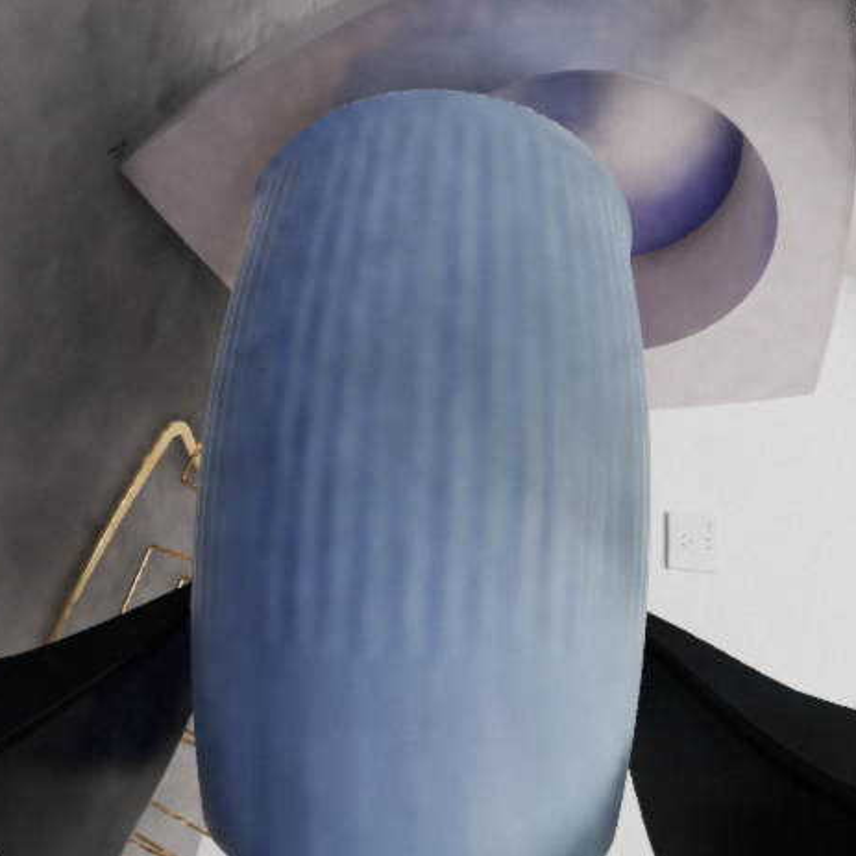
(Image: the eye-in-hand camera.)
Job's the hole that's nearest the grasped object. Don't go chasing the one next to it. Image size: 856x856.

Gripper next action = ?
Swing the grasped object's tail end 12° left, pivoting on its leading end. Shift the grasped object 33.4 mm right and 3.8 mm towards the camera. Then slide it straight in.
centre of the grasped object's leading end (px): [437, 262]
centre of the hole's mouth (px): [592, 245]
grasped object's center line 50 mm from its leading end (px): [425, 487]
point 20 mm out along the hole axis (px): [588, 314]
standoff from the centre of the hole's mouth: 11.1 mm
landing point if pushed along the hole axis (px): [449, 229]
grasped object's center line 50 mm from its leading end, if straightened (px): [364, 478]
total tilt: 12°
